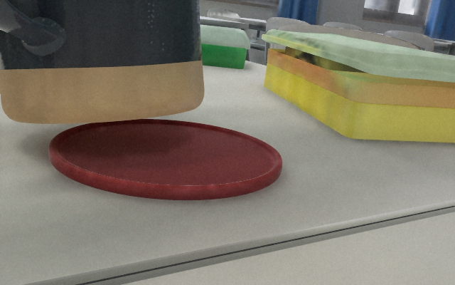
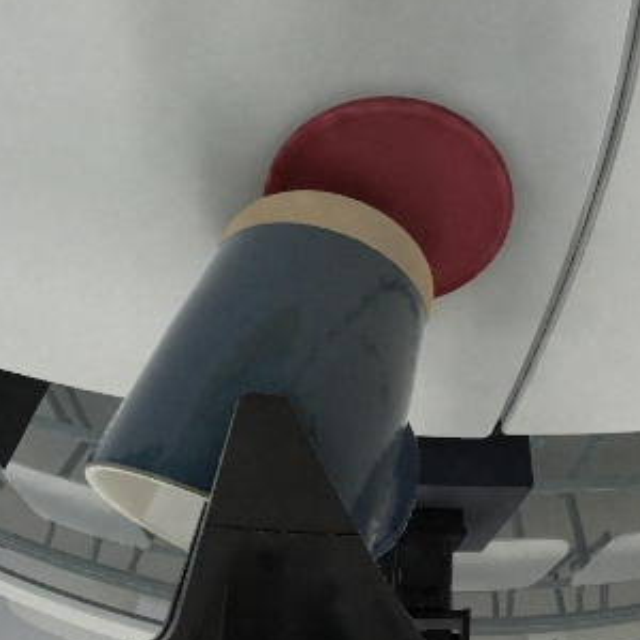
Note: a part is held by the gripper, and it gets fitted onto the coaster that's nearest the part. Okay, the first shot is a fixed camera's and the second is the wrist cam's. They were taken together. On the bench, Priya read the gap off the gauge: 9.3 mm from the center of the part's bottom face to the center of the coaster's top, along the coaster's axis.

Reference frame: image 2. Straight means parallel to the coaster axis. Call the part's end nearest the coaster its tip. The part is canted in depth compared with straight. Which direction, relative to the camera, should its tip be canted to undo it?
Away from the camera
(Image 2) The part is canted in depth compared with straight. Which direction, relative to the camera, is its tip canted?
Toward the camera
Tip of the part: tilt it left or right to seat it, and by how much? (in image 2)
Left by 10°
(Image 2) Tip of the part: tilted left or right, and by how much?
Right by 10°
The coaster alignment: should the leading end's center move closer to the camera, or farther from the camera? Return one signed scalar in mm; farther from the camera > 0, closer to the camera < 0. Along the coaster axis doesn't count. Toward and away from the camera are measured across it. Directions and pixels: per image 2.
-19
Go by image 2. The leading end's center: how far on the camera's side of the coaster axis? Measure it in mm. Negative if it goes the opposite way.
-19
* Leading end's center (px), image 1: (108, 112)
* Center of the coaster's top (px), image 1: (169, 145)
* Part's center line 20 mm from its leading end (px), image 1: (104, 62)
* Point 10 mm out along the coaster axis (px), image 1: (171, 121)
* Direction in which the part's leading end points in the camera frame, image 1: [0.05, 0.99, 0.16]
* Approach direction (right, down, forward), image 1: [-0.10, 0.96, 0.26]
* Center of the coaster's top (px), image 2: (388, 218)
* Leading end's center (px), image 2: (328, 270)
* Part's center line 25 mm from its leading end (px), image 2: (308, 322)
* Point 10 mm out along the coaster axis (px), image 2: (387, 236)
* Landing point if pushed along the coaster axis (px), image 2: (331, 253)
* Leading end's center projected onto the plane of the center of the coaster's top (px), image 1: (107, 134)
